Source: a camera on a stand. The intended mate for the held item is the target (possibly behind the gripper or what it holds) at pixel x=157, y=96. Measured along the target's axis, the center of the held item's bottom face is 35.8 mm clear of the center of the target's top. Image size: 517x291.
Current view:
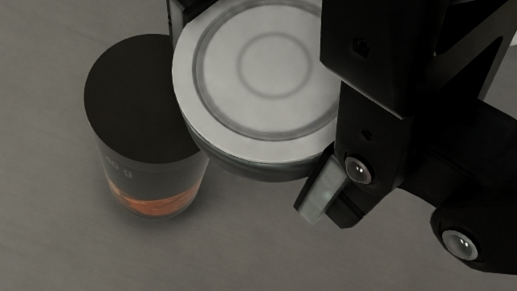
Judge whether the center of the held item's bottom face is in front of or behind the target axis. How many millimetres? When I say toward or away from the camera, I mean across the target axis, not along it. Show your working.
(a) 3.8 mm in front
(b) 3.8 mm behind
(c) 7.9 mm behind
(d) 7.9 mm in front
Leading end at (273, 94), target at (157, 96)
Gap along the axis ≈ 35.8 mm
Pushed straight on, it lands at (244, 146)
Its miss has a component of 25.6 px toward the viewer
Scale that way ≈ 3.26 px/mm
Offset = 25.6 / 3.26 = 7.9 mm
Answer: d
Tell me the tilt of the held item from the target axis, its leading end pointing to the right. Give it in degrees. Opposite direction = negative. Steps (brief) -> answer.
Leading end at (273, 94)
10 mm back along its center line: (274, 71)
If it were straight, that would be at (284, 73)
The difference has a component of 10.6 px to the left
At about 4.94 px/mm, that's 10.6 / 4.94 = 2.1 mm
Its top leans asin(2.1 / 10) = 12° that way, so its leading end points to the right
Answer: 12
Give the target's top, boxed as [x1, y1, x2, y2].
[83, 33, 226, 163]
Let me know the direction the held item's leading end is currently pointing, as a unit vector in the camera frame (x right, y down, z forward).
[0.04, 0.32, 0.95]
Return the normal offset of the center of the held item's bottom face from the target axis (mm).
28.7 mm
